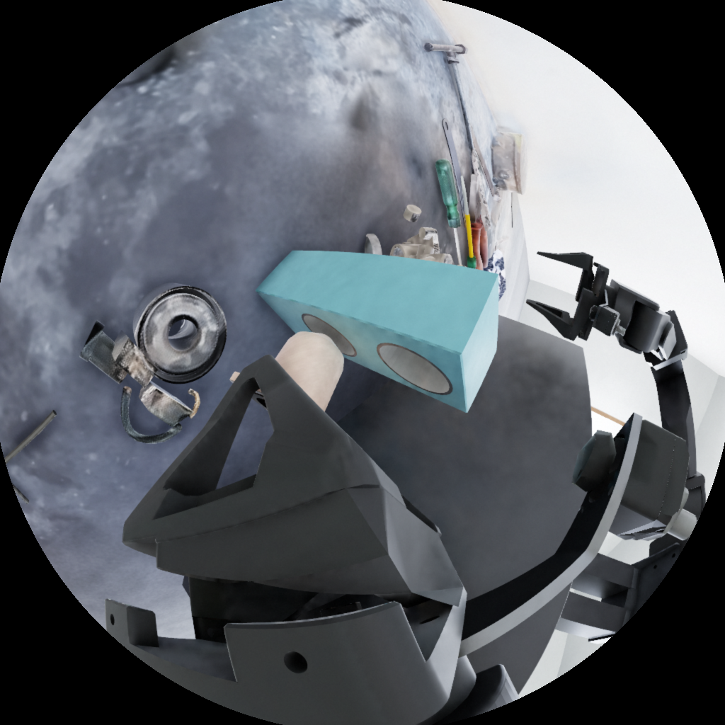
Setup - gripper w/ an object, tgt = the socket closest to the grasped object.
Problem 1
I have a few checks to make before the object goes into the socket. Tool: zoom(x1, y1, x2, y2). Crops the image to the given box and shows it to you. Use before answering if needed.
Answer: zoom(280, 280, 420, 420)
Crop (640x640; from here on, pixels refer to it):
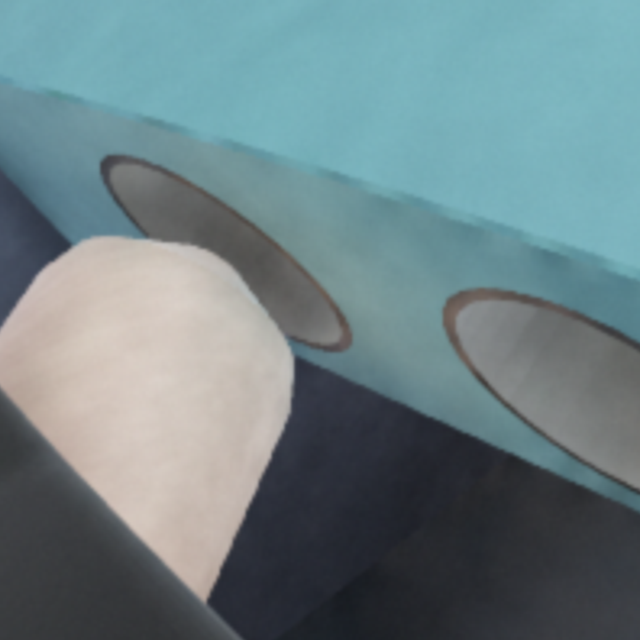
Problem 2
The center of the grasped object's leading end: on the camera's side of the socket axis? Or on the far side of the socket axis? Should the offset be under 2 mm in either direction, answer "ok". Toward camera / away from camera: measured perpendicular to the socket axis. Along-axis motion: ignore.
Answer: Camera's side
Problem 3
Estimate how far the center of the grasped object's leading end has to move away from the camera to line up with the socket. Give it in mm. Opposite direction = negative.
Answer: 7
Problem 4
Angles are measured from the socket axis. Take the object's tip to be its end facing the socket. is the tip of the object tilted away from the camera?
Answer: yes
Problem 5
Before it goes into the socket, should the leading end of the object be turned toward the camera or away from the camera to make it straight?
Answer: toward
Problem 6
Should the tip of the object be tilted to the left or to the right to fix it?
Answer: The tip should be tilted to the right.
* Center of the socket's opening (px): (223, 257)
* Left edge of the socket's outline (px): (110, 172)
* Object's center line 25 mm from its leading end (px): (97, 463)
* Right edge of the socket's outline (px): (335, 342)
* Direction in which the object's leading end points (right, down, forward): [0.38, -0.81, 0.44]
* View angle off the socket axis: 75 deg
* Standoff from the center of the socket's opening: 4 mm
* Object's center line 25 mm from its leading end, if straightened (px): (69, 456)
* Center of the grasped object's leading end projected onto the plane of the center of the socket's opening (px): (228, 242)
